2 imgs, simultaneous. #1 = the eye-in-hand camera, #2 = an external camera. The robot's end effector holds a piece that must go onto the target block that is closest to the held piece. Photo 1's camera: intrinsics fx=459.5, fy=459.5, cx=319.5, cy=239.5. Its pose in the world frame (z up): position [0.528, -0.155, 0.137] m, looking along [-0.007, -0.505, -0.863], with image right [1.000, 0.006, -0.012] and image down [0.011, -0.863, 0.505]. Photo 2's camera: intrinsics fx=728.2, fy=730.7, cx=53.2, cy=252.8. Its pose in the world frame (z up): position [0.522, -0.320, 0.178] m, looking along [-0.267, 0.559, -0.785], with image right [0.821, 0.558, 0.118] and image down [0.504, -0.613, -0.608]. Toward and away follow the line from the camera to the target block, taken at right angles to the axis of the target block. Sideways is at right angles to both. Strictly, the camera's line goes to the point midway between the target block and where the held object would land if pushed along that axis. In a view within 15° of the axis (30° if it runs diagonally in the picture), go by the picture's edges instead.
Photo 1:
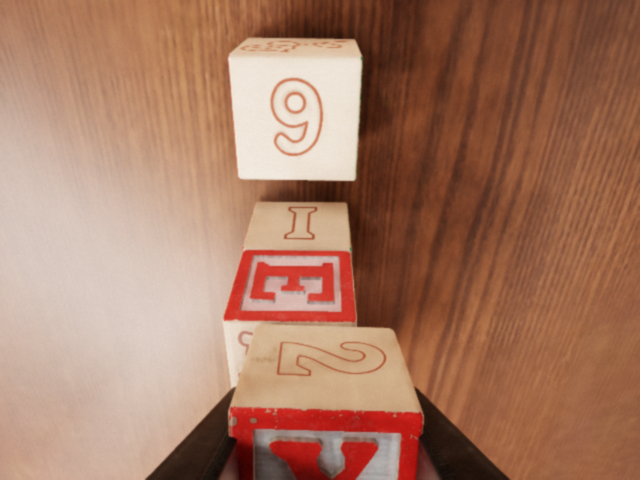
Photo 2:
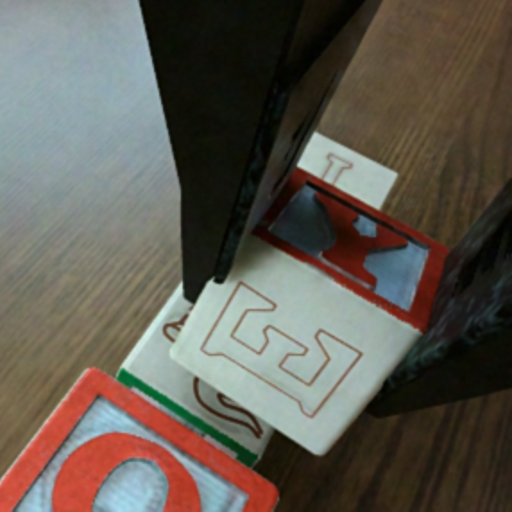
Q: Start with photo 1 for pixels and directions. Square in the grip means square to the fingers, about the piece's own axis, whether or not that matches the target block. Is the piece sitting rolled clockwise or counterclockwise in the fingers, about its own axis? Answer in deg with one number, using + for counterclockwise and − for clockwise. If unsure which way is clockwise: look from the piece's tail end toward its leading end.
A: -1.5
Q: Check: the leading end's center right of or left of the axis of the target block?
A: Right
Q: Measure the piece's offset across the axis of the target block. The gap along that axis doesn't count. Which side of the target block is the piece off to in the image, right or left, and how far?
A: Right, 7 mm
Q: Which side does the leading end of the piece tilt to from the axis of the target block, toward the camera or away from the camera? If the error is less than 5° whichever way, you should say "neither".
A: Away
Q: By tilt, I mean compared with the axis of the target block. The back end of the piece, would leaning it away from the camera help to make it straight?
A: Yes
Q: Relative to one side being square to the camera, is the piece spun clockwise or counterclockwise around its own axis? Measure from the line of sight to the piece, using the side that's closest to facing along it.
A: Clockwise
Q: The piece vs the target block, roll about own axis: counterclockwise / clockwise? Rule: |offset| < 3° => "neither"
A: neither
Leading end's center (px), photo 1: (322, 386)
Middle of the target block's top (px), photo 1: (290, 371)
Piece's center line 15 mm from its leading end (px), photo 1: (323, 430)
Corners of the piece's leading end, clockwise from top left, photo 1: (254, 322), (395, 326), (385, 446), (255, 442)
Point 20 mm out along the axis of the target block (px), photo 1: (284, 448)
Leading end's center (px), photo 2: (267, 361)
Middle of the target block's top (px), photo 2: (223, 353)
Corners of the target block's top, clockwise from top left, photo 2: (192, 265), (321, 341), (261, 459), (119, 367)
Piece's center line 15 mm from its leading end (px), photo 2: (306, 303)
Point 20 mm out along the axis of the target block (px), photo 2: (258, 294)
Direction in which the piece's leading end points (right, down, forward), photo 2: [-0.27, 0.75, 0.60]
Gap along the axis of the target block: 0.5 cm
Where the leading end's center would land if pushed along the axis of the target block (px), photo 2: (258, 374)
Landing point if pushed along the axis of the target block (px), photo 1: (322, 370)
